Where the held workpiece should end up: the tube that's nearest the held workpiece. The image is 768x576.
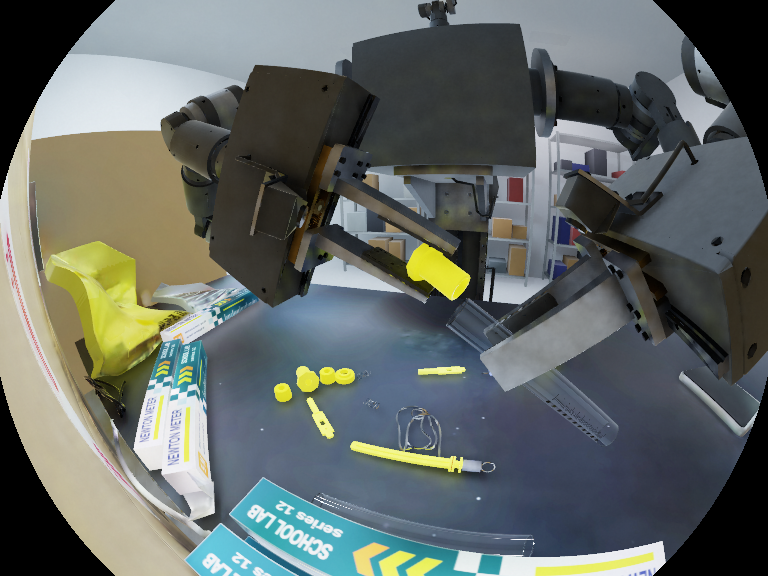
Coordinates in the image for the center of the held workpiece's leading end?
(460, 288)
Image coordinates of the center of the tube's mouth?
(456, 311)
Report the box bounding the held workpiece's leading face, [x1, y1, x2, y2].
[450, 275, 470, 300]
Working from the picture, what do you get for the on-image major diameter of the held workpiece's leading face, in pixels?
31 px
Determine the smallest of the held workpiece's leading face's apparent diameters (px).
9 px
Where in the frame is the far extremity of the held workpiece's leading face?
(463, 291)
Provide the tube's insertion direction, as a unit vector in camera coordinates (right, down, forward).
[0.79, 0.60, -0.14]
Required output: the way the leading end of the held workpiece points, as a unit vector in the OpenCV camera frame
[0.65, 0.58, -0.49]
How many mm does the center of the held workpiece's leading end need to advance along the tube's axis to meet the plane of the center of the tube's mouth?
6.0 mm
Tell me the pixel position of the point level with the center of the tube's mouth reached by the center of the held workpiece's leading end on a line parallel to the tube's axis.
(470, 295)
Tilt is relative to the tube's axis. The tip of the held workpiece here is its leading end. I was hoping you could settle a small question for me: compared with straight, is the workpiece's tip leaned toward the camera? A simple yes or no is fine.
Yes
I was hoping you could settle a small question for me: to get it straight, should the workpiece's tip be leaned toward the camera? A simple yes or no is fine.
No
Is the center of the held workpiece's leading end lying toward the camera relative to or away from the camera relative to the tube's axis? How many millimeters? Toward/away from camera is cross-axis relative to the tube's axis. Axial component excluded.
Unclear from this view: somewhere between 8.0 mm toward and 9.0 mm away. A closer look or another angle would help.
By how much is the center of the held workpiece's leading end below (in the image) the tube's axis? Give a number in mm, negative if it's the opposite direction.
-10.9
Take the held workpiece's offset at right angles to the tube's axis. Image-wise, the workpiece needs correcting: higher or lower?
Lower
